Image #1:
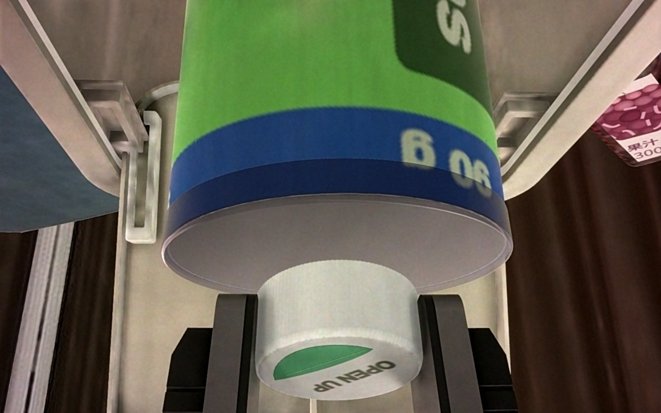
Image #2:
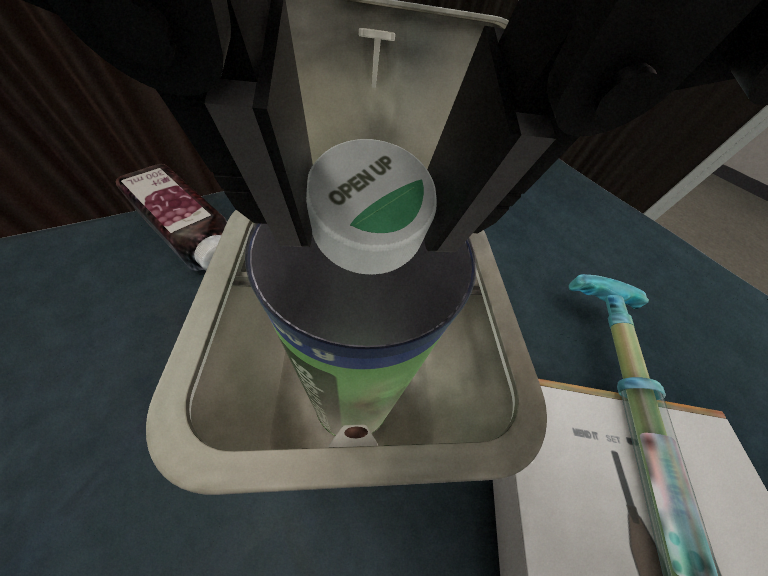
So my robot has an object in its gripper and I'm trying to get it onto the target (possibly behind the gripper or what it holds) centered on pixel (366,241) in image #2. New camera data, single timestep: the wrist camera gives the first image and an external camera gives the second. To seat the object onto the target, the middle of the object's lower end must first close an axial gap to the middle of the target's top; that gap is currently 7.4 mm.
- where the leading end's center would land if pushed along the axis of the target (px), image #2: (367, 241)
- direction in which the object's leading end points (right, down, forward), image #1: [-0.02, -0.79, 0.61]

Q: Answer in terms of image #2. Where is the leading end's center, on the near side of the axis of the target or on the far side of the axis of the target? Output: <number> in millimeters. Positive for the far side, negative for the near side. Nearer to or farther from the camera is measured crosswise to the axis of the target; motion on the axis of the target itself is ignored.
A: -0.1

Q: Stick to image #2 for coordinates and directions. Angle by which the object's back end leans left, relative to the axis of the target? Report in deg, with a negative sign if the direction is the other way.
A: -1.6

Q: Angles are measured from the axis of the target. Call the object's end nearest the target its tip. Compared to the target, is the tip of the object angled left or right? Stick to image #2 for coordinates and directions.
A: Left.
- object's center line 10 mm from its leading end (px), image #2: (372, 199)
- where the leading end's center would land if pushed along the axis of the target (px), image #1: (335, 265)
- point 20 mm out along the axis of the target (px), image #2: (371, 181)
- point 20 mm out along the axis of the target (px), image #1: (338, 369)
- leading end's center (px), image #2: (368, 222)
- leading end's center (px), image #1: (336, 302)

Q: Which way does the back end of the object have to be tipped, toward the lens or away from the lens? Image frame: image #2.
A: Away from the lens

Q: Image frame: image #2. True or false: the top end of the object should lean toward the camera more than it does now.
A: False
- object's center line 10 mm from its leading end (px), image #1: (338, 351)
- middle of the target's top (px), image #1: (336, 265)
